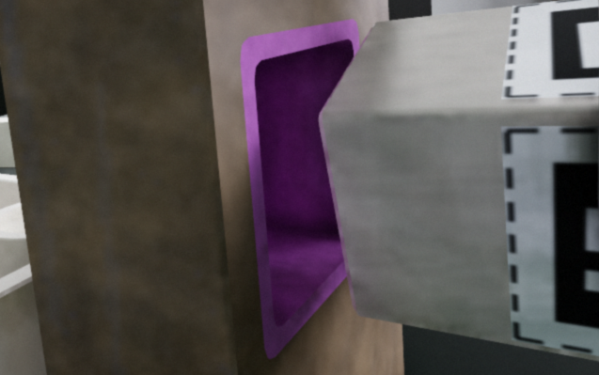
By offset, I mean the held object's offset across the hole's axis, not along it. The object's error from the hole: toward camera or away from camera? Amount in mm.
Away from camera, 4.7 mm.
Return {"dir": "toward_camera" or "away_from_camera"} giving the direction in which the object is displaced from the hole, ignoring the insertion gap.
{"dir": "away_from_camera"}
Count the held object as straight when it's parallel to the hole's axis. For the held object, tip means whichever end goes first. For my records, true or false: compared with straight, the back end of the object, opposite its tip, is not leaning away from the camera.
False
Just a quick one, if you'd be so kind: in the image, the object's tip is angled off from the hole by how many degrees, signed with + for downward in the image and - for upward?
+2°
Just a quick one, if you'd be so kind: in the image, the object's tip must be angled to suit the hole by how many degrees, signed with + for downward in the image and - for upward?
-2°
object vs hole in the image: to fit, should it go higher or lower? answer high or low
low
